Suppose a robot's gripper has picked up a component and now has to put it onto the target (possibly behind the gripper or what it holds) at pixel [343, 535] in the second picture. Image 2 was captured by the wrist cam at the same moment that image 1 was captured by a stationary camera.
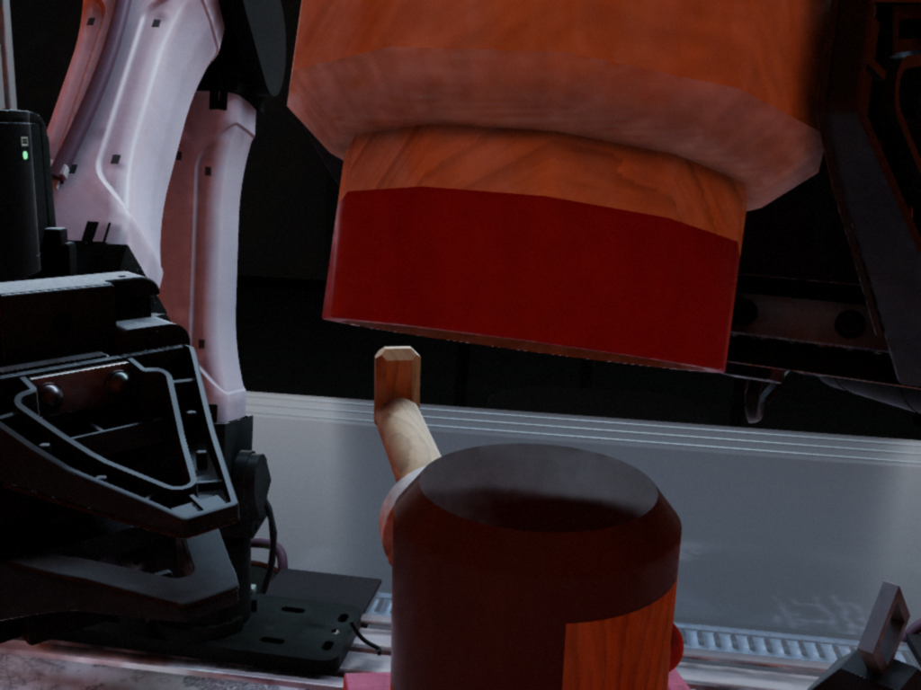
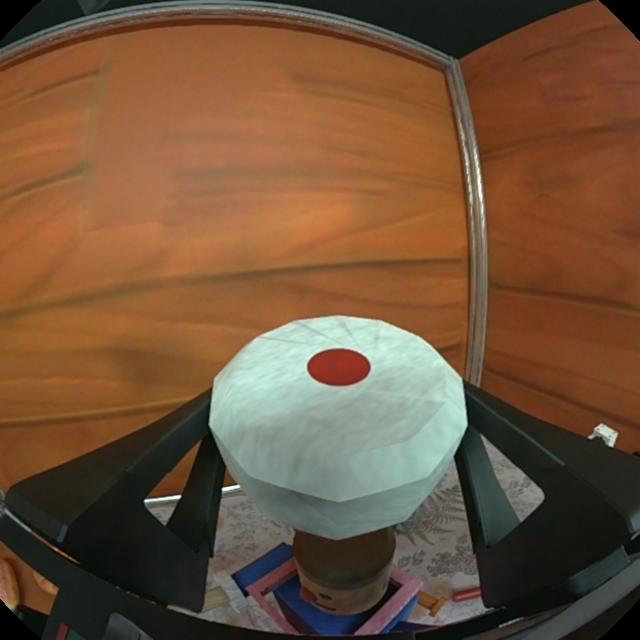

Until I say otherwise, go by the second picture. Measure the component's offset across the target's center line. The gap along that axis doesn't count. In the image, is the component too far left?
Yes
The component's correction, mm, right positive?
2.3 mm
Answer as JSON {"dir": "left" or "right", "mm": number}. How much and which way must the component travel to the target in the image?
{"dir": "right", "mm": 2.3}
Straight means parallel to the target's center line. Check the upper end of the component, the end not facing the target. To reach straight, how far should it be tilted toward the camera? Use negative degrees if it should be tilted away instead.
-15°
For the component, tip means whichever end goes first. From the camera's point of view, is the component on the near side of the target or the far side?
The far side.
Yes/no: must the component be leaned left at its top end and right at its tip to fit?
yes
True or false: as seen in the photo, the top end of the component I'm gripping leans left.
False
